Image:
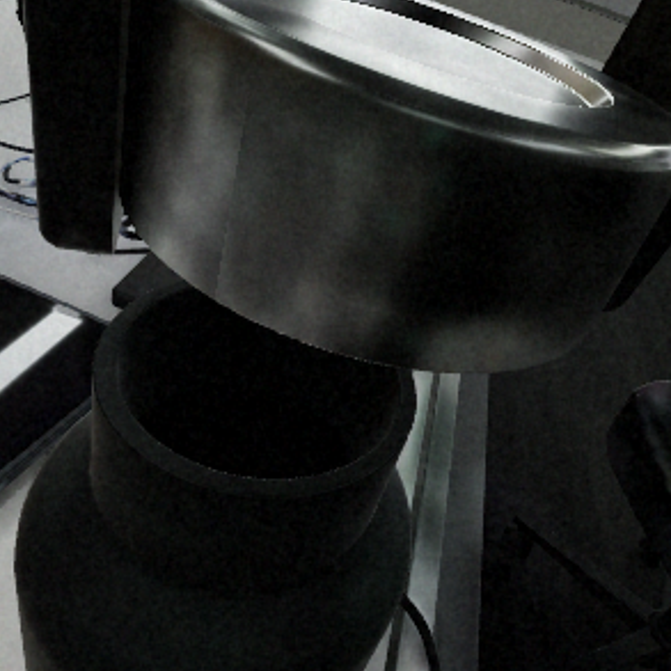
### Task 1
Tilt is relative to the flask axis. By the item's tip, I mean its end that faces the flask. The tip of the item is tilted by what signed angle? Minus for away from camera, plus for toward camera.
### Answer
+2°

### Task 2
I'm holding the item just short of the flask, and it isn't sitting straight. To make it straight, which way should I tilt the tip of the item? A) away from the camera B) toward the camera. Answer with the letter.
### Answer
A

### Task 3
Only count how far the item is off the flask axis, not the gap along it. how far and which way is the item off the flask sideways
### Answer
9 mm right

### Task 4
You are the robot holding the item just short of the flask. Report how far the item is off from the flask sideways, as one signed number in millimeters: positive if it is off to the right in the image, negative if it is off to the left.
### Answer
+9 mm

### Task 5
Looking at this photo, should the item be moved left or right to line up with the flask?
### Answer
It should be moved left.

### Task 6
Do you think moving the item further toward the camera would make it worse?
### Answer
Yes

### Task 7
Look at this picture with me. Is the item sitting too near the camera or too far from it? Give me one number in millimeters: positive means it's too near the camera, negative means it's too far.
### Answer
+5 mm

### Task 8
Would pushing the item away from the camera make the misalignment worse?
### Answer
No
